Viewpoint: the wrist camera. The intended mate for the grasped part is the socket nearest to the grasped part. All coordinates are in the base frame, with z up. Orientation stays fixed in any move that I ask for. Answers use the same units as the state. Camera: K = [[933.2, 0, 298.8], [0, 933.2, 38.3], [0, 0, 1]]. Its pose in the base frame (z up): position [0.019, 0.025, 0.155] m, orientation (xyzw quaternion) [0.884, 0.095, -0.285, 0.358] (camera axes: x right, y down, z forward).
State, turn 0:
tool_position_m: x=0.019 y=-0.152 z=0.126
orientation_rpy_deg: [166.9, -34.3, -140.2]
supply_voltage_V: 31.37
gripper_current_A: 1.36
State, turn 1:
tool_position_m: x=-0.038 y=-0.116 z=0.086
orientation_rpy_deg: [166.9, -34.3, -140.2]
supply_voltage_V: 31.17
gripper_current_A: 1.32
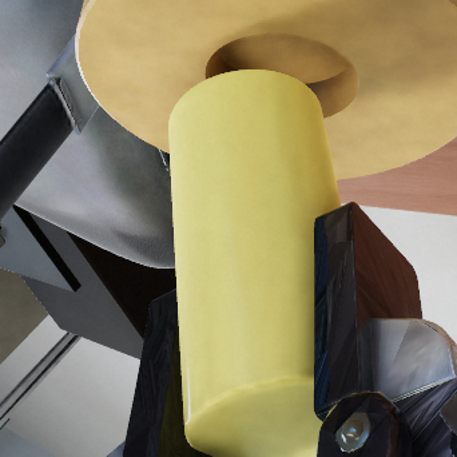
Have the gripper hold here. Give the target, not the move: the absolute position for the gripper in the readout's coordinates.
x=-0.038 y=-0.116 z=0.086

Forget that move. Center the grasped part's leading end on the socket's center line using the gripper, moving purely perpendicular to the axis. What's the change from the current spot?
x=0.005 y=-0.001 z=-0.003

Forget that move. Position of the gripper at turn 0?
x=0.019 y=-0.152 z=0.126
